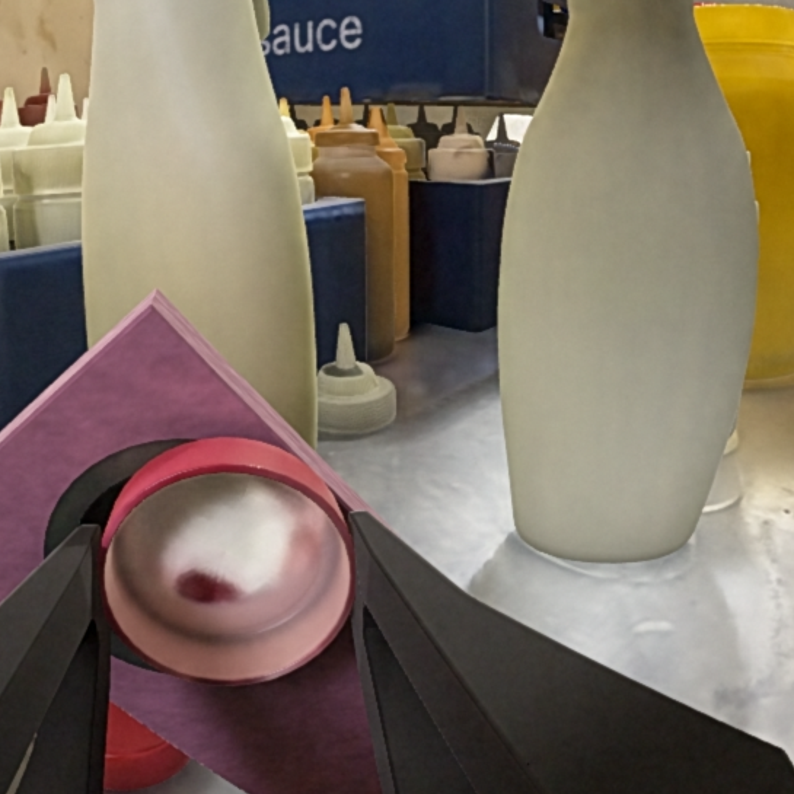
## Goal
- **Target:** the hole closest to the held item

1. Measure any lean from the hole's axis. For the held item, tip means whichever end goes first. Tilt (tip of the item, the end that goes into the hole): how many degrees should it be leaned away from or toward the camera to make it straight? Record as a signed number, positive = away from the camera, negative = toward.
-4°
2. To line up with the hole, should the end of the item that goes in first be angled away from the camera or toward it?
toward
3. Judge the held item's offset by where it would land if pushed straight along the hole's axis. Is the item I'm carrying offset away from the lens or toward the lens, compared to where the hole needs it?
It's offset toward the lens.
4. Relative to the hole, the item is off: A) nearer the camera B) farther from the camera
A
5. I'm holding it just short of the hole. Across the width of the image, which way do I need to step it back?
To the left.
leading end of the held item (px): [226, 541]
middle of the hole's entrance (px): [186, 569]
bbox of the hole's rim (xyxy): [71, 465, 303, 657]
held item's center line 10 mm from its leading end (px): [227, 571]
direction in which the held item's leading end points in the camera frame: [-0.05, -0.11, 0.99]
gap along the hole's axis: 3 mm
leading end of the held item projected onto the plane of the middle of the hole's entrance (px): [225, 530]
